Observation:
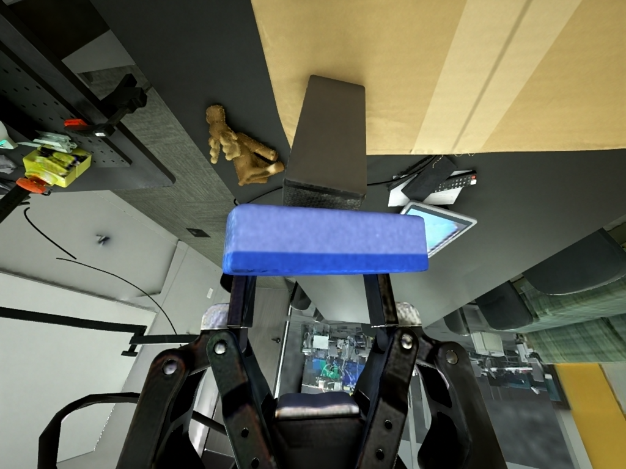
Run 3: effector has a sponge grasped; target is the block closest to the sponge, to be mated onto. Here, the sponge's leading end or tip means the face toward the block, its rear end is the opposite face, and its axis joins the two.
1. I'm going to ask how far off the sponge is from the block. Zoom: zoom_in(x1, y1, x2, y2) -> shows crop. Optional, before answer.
zoom_in(140, 100, 460, 420)
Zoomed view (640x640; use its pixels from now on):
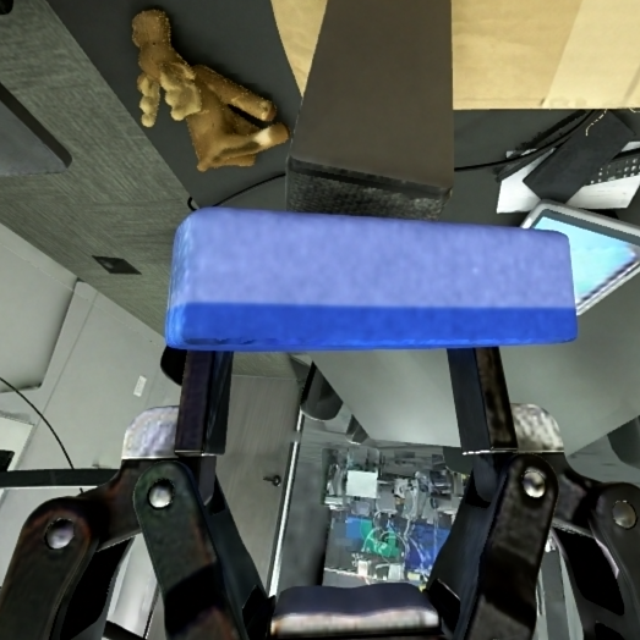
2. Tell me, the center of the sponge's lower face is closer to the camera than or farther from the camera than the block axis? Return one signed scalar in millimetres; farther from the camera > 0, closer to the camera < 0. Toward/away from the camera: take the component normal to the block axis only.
0
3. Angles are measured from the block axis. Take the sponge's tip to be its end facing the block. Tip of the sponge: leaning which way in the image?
Left
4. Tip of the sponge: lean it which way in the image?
Right
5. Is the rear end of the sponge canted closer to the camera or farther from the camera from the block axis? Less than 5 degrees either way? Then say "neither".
farther
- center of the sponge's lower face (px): [347, 277]
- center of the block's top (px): [362, 209]
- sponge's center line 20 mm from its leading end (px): [347, 348]
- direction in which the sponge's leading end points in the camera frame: [0.00, -0.98, 0.21]
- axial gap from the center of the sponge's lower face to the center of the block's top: 25 mm
